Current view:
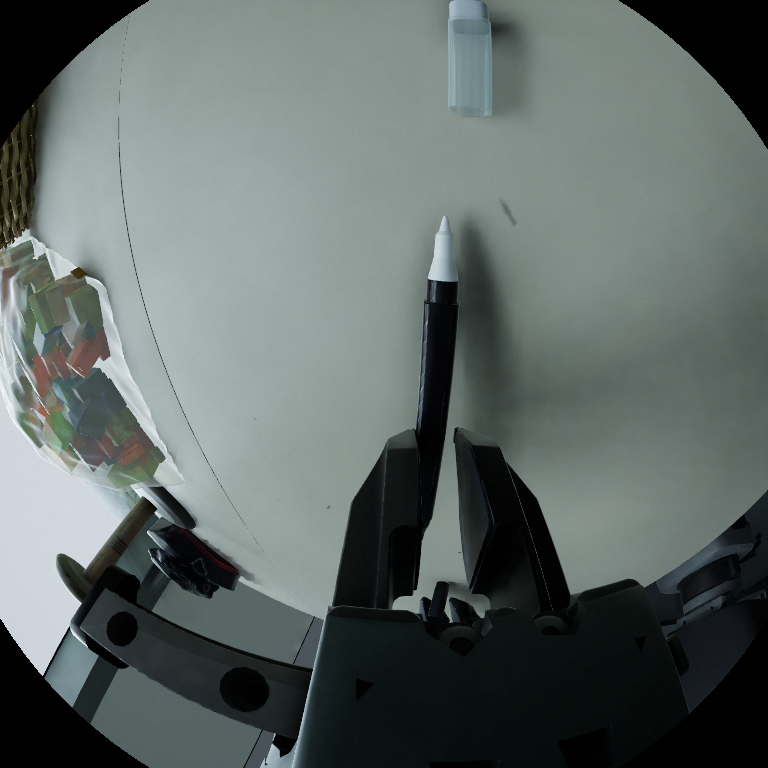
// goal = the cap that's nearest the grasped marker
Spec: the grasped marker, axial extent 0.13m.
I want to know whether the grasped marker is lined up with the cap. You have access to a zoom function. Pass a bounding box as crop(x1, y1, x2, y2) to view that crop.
crop(270, 0, 580, 310)
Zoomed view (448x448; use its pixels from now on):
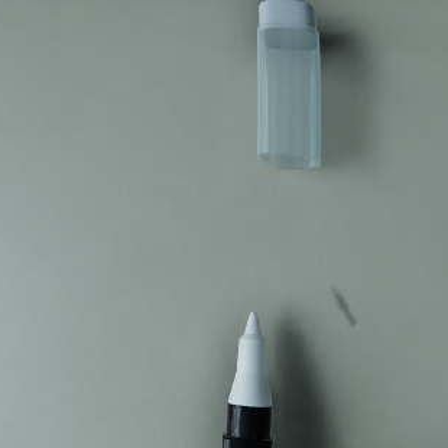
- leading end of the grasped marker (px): (253, 310)
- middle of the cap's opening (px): (289, 161)
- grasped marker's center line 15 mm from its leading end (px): (250, 391)
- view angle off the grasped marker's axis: 85°
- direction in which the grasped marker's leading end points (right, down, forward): [0.01, -0.90, -0.44]
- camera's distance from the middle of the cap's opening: 8.6 cm
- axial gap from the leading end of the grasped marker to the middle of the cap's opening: 29 mm
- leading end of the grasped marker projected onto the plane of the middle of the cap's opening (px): (259, 159)
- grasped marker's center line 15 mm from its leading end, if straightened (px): (248, 388)
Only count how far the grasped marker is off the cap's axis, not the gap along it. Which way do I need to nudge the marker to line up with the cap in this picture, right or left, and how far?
Right, 5 mm
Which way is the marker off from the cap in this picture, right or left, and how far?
Left, 5 mm
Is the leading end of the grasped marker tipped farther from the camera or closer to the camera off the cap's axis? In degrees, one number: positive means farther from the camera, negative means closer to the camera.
11
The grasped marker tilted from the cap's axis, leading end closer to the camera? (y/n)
no
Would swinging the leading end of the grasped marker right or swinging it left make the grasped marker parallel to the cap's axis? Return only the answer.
right
